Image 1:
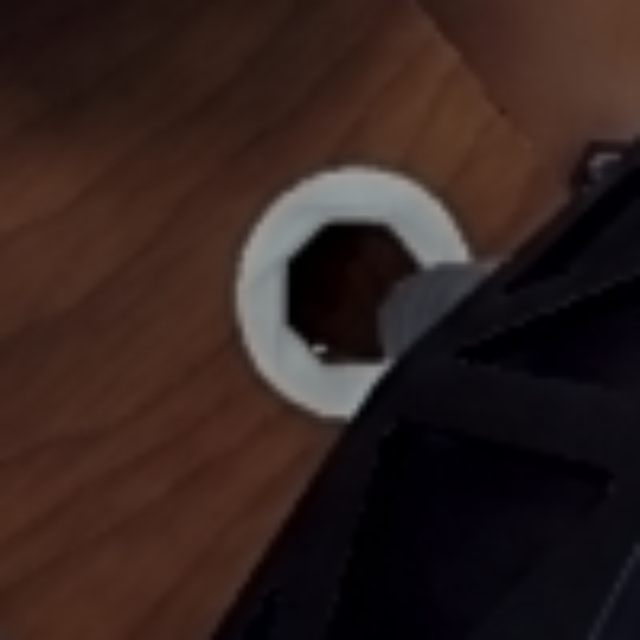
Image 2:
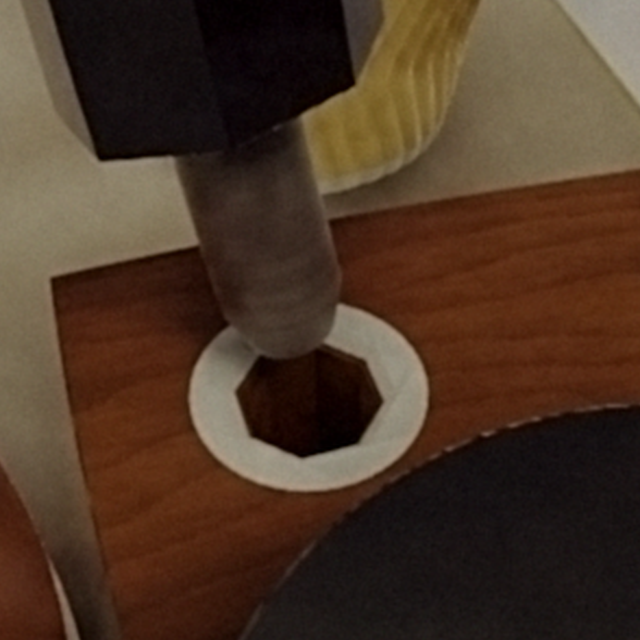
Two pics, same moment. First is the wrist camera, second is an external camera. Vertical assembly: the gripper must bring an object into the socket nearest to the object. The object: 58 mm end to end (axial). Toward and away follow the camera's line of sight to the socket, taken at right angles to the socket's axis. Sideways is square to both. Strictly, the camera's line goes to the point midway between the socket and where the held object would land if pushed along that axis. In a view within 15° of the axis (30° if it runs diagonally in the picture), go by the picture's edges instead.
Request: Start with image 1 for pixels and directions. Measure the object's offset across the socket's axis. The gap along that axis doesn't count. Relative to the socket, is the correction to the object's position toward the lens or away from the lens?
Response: Toward the lens
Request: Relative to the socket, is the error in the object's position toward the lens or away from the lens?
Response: Away from the lens
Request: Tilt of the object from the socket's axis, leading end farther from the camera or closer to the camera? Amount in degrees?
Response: Closer, 14°
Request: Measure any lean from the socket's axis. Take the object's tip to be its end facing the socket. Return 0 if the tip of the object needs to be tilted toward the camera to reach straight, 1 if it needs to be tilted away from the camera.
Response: 1
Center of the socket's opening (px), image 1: (361, 294)
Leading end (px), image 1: (413, 322)
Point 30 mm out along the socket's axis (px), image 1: (566, 318)
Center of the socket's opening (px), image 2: (308, 388)
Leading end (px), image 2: (293, 328)
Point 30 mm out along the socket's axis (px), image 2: (314, 75)
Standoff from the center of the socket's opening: 3.9 mm
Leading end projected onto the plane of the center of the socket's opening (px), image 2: (294, 360)
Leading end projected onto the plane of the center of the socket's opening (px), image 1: (390, 319)
